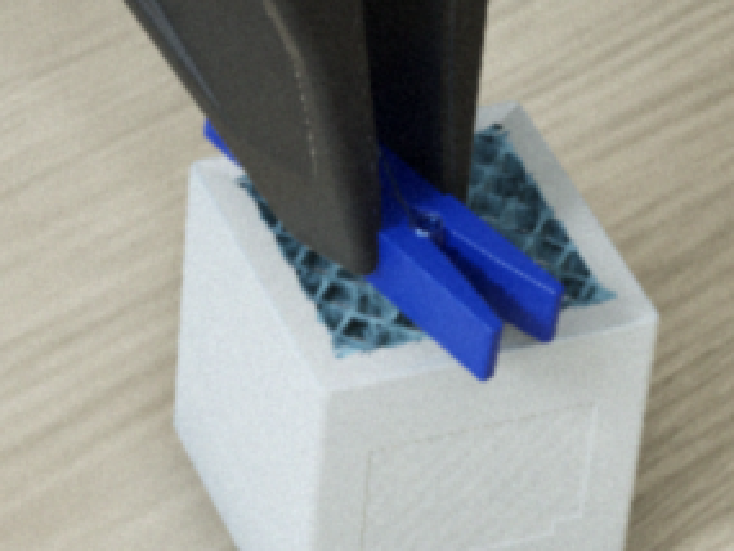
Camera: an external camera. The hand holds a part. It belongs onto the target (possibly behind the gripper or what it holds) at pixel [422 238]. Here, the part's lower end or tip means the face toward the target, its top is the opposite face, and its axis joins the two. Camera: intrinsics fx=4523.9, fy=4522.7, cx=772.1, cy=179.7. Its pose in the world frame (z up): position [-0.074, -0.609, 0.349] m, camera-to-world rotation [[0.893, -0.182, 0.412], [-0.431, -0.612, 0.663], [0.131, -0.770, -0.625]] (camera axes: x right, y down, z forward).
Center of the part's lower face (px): [371, 240]
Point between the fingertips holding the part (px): [371, 231]
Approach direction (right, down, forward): [-0.13, 0.77, 0.62]
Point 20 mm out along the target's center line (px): [439, 91]
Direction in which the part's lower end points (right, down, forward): [-0.18, 0.72, 0.67]
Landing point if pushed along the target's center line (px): [368, 271]
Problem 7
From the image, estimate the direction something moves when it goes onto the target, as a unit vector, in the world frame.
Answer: [0.00, 0.00, -1.00]
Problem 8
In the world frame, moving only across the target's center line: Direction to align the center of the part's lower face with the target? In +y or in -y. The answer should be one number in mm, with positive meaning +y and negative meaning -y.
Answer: +3.3
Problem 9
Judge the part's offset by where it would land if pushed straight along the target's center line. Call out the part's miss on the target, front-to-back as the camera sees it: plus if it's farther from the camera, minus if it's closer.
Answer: -6.3 mm
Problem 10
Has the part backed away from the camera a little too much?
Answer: No
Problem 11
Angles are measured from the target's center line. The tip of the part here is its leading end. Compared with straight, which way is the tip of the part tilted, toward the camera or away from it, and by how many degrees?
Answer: Away from the camera, 4°
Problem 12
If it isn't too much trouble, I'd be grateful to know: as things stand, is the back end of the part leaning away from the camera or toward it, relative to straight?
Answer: Toward
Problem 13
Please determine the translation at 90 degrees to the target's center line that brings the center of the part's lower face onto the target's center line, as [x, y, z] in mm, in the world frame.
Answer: [7.6, 3.3, 0.0]
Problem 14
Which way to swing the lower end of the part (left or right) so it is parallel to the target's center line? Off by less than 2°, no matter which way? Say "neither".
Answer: Right
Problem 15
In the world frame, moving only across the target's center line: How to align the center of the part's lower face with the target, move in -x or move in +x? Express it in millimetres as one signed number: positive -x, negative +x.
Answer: -7.6
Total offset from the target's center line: 8.2 mm
